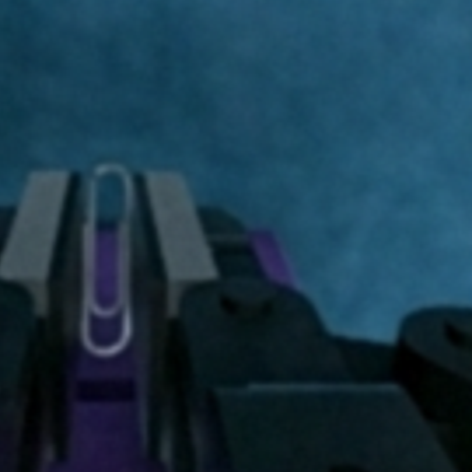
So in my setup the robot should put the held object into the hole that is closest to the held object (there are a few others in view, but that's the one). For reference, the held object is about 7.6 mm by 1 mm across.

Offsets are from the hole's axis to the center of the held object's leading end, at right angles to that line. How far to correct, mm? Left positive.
1.9 mm
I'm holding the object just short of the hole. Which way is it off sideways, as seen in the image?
Right.
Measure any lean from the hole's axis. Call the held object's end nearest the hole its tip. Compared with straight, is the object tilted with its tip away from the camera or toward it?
It's tilted with its tip toward the camera.
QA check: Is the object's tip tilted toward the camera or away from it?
The tip is tilted 9° toward the camera.
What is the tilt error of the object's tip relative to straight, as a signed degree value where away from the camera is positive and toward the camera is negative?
-9°
